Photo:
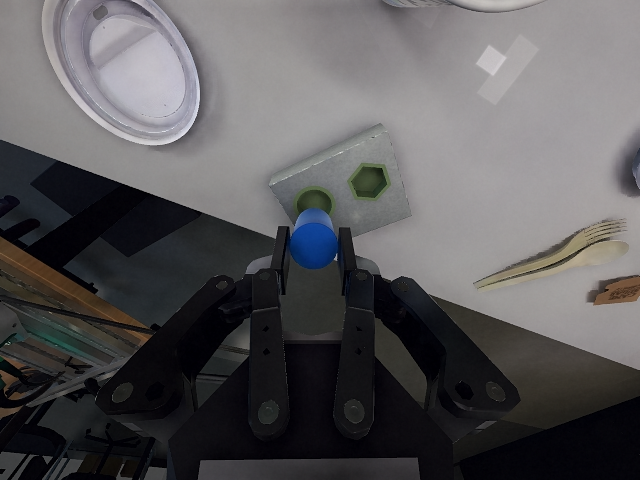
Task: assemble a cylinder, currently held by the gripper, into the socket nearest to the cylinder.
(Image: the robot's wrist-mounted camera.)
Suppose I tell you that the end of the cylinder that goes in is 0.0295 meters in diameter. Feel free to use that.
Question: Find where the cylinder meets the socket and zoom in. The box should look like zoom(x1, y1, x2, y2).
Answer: zoom(210, 190, 390, 370)
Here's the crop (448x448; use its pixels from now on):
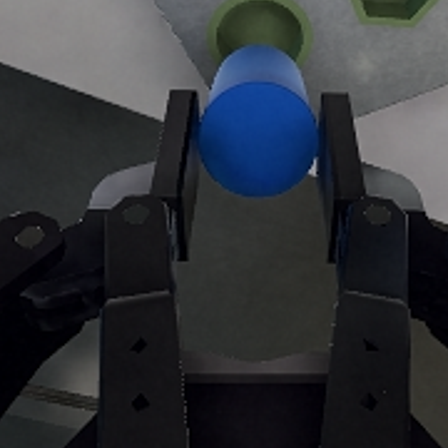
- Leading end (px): (258, 88)
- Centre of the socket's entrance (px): (259, 39)
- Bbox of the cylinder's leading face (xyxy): [214, 44, 302, 130]
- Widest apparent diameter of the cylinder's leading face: 88 px
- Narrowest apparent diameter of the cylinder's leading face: 86 px
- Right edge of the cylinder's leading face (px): (302, 89)
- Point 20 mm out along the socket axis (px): (258, 69)
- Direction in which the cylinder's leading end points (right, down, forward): [-0.02, -0.27, 0.96]
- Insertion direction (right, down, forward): [-0.01, -0.59, 0.81]
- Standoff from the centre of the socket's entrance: 17.0 mm
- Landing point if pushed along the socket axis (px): (259, 62)
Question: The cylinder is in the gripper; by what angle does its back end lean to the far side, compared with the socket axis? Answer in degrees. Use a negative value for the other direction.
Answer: -20
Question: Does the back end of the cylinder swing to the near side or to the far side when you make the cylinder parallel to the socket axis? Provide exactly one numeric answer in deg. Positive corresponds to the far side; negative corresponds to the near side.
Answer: +20
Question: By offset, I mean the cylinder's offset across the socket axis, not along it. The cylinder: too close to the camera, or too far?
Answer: Too far
